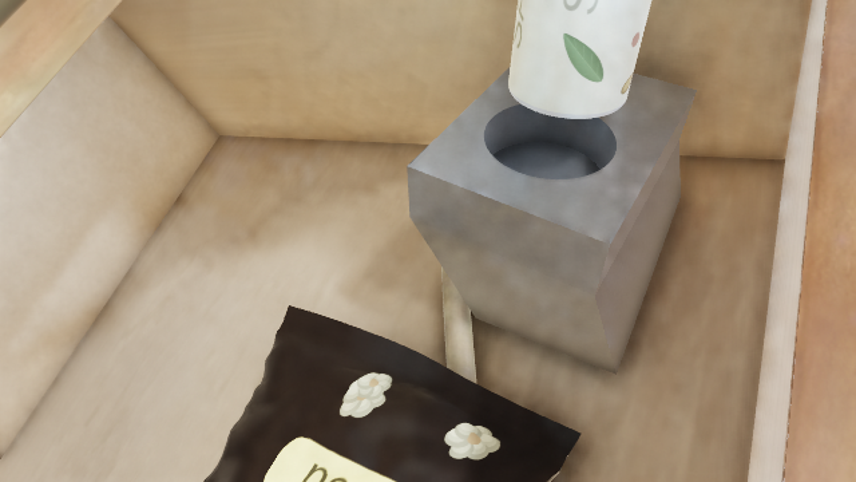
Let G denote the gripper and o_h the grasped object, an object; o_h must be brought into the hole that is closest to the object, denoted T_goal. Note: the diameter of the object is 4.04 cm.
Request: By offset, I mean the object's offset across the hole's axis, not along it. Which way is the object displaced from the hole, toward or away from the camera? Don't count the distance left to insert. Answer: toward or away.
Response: away
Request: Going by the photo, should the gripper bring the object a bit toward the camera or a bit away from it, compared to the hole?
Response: A bit toward the camera, 13.1 mm.
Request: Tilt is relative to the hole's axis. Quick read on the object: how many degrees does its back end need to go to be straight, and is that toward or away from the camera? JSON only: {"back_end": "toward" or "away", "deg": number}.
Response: {"back_end": "toward", "deg": 7}
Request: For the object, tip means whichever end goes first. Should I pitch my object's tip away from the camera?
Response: Yes.
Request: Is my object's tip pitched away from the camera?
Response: No.
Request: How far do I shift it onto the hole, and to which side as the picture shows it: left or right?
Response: 3.0 mm to the left
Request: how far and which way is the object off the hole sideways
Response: 3.0 mm right
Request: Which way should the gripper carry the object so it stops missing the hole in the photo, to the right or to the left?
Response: It should carry it to the left.
